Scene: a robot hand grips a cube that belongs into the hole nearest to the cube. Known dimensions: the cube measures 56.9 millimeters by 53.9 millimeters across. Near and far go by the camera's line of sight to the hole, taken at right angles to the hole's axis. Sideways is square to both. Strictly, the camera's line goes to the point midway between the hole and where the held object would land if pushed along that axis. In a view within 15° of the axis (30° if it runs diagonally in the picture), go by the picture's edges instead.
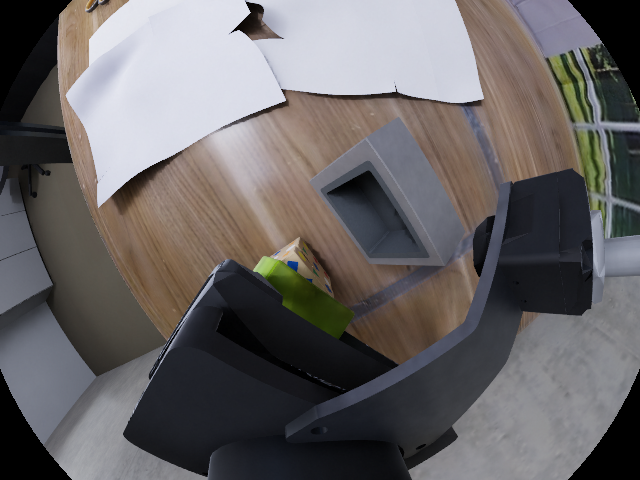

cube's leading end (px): (305, 281)
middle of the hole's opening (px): (369, 219)
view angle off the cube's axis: 86°
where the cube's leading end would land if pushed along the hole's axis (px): (362, 227)
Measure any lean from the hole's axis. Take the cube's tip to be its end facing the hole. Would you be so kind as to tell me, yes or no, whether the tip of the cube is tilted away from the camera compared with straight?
No
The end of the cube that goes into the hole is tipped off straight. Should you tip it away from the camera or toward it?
away
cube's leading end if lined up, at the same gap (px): (308, 278)
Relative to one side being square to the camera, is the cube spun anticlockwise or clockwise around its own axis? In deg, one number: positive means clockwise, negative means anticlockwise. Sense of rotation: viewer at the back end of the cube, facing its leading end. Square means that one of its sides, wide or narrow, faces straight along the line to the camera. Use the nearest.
20
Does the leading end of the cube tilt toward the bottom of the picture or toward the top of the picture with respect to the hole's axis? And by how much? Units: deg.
up, 12°
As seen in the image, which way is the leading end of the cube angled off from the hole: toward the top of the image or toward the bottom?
top
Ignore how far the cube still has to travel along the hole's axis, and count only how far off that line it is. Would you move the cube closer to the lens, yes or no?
Yes
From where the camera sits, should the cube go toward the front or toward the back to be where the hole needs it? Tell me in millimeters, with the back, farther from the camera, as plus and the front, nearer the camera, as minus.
-14.9 mm
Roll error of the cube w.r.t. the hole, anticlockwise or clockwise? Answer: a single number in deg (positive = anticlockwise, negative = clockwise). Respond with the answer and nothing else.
-1
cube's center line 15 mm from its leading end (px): (292, 301)
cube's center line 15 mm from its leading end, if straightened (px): (288, 297)
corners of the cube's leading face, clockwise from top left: (263, 254), (279, 258), (356, 313), (322, 296)
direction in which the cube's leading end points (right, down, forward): [0.55, -0.80, 0.24]
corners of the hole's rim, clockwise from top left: (325, 193), (369, 169), (421, 251), (369, 253)
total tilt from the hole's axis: 14°
